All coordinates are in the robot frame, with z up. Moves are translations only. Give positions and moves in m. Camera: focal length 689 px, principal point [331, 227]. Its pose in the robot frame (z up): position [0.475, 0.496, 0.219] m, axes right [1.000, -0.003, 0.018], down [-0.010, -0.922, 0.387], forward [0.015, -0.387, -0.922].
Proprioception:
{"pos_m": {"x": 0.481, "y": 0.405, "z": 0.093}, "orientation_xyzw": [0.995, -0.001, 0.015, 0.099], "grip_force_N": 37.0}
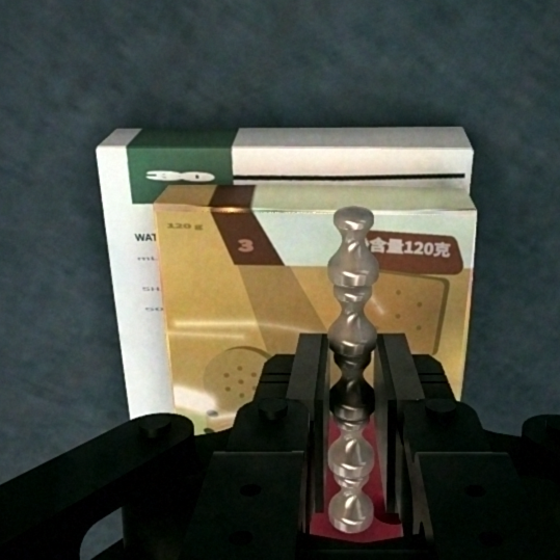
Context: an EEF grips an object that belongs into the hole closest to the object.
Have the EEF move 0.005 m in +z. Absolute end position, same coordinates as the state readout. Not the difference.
{"x": 0.481, "y": 0.405, "z": 0.098}
